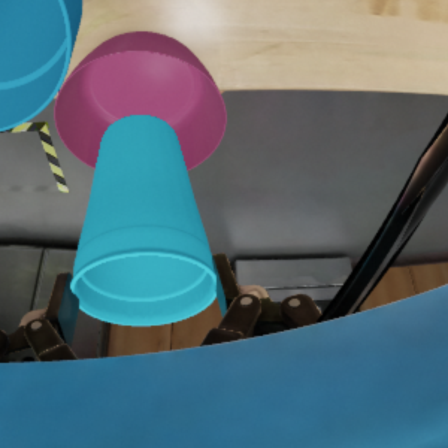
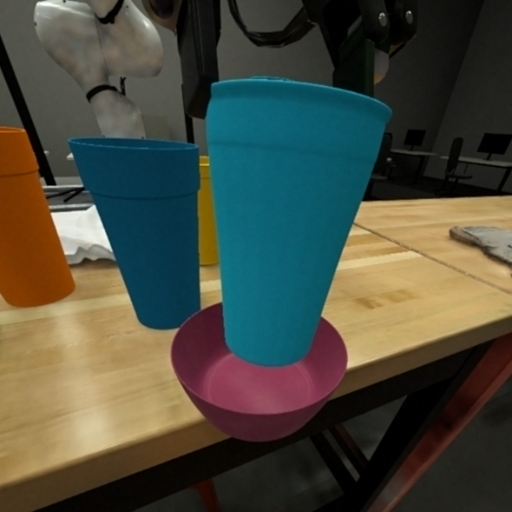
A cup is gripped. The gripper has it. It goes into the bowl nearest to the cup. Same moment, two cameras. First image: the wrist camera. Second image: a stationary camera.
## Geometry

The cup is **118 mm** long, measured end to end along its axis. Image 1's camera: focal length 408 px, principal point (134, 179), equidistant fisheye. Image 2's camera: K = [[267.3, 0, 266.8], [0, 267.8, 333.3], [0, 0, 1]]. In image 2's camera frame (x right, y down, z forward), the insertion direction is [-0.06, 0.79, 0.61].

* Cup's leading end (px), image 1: (139, 144)
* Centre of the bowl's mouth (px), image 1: (139, 124)
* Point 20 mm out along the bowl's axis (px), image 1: (138, 144)
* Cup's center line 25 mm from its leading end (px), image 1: (140, 168)
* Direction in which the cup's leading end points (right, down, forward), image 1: [-0.01, -0.70, 0.71]
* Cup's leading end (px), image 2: (267, 342)
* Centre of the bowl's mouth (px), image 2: (260, 341)
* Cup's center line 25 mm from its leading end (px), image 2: (271, 307)
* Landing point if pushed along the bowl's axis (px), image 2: (267, 351)
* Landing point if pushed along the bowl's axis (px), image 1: (140, 136)
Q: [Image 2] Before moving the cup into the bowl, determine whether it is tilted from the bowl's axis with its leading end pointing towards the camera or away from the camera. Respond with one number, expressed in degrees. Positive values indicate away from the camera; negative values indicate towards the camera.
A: -5.6
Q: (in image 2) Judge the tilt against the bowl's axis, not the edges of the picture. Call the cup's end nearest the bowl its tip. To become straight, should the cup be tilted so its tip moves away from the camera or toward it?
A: It should be tilted so its tip moves away from the camera.
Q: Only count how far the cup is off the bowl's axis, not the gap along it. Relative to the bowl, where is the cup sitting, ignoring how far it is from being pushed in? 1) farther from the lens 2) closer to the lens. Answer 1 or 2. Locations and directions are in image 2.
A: 2
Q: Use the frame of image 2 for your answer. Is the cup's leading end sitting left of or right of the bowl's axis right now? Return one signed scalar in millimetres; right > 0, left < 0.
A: 5
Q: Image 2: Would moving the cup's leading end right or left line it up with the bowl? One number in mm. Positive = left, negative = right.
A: 5
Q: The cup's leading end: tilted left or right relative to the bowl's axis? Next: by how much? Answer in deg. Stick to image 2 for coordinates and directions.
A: 2.0° left
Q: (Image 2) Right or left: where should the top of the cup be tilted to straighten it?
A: left
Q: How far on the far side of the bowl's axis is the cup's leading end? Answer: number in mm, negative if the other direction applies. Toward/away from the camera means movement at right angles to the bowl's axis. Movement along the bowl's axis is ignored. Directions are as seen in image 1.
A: 11
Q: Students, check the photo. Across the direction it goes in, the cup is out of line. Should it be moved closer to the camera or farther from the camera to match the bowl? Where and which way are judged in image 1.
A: Closer
